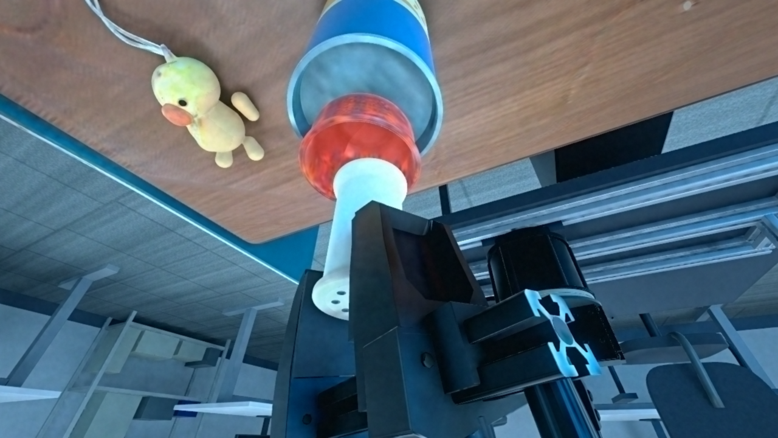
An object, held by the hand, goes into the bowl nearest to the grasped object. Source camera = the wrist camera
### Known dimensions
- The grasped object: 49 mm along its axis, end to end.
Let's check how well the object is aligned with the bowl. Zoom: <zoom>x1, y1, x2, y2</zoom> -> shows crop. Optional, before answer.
<zoom>230, 70, 460, 300</zoom>
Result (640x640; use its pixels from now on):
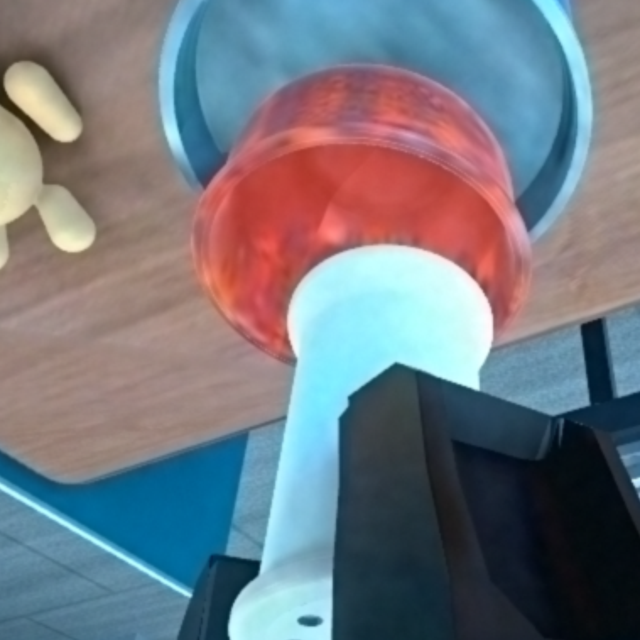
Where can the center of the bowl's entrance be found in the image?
[363, 278]
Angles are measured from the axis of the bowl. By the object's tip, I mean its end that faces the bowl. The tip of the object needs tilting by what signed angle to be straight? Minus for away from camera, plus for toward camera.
+4°
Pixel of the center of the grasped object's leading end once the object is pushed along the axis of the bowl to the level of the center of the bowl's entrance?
[392, 312]
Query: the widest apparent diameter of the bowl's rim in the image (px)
309 px
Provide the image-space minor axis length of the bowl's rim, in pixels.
228 px
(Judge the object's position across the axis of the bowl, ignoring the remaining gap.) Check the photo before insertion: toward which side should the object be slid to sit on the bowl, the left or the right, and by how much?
The left, 4.5 mm
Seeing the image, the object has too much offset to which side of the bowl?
The right
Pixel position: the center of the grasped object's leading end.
[391, 327]
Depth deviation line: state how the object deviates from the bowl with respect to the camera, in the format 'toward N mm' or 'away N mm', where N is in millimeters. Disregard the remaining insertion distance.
away 6.1 mm
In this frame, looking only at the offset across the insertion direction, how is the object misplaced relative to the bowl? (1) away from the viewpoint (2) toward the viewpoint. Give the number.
1
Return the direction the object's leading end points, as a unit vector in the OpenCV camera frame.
[0.00, -0.75, 0.66]
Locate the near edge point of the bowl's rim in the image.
[371, 146]
